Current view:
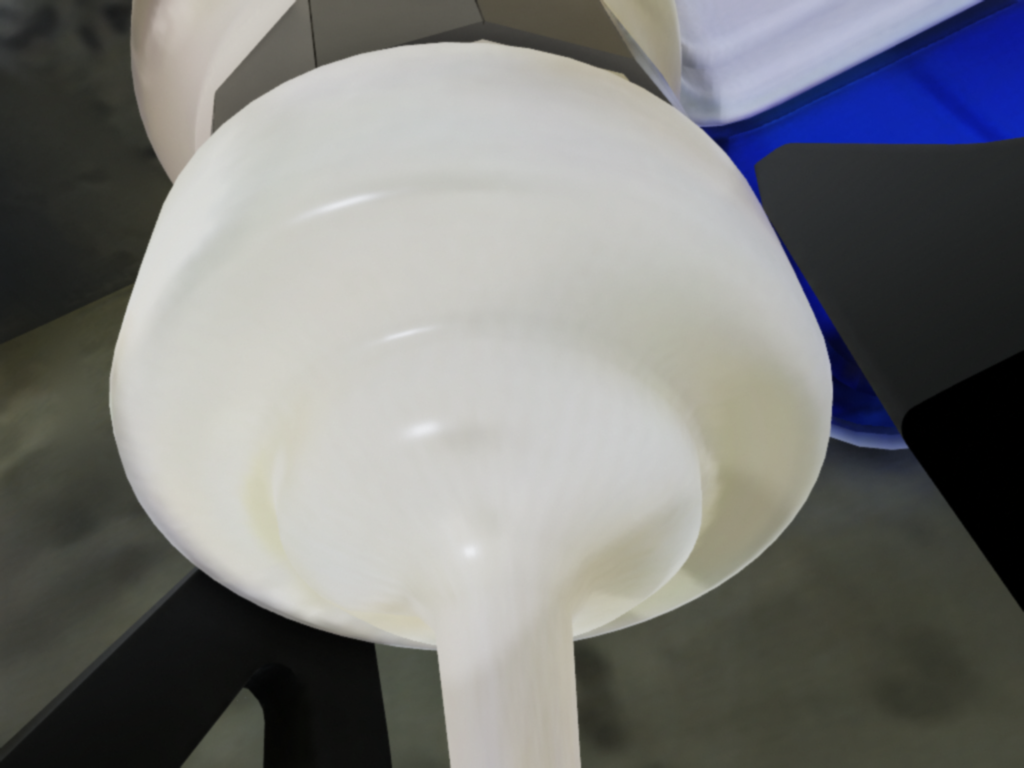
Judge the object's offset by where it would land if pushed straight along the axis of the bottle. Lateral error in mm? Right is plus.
-0.7 mm

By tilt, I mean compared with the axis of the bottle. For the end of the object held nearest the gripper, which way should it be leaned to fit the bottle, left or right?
right

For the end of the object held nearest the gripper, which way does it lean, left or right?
left

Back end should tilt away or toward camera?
away

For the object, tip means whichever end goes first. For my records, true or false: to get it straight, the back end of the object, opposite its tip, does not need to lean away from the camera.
False
